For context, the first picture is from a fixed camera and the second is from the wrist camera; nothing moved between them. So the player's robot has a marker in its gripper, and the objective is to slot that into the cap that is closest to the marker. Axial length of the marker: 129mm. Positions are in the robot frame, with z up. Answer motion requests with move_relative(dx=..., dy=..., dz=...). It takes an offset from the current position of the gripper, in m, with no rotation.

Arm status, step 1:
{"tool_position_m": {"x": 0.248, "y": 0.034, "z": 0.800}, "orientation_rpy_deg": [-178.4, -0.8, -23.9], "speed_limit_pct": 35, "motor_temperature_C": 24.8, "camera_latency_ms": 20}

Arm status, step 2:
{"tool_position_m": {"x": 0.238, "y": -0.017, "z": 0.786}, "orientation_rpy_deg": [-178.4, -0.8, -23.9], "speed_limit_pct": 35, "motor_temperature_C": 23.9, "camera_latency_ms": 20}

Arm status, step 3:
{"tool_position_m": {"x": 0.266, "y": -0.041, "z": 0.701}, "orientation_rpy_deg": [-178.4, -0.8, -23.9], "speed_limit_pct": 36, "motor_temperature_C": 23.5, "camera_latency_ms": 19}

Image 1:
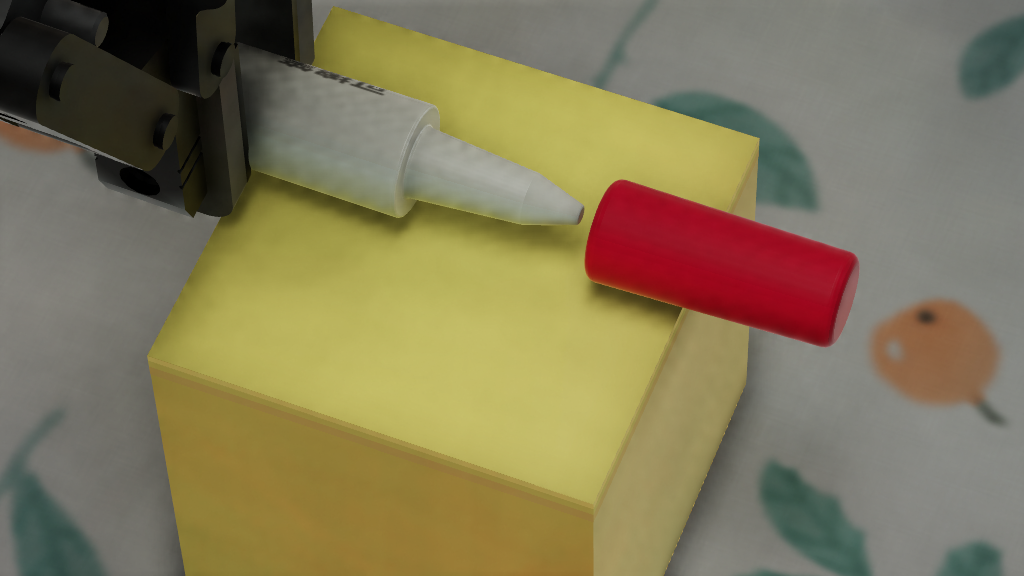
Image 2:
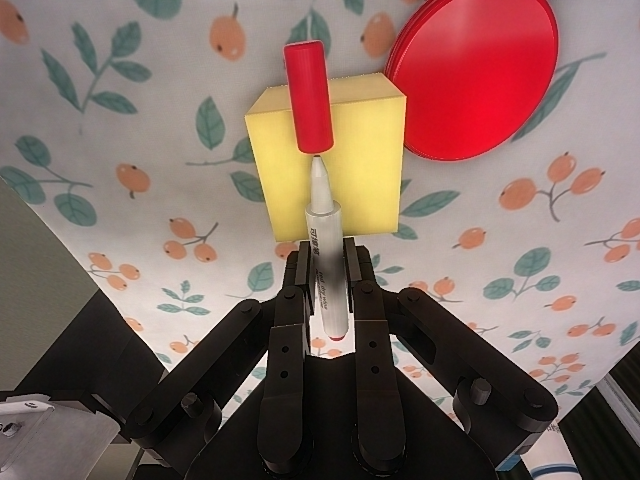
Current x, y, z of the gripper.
{"x": 0.266, "y": -0.041, "z": 0.701}
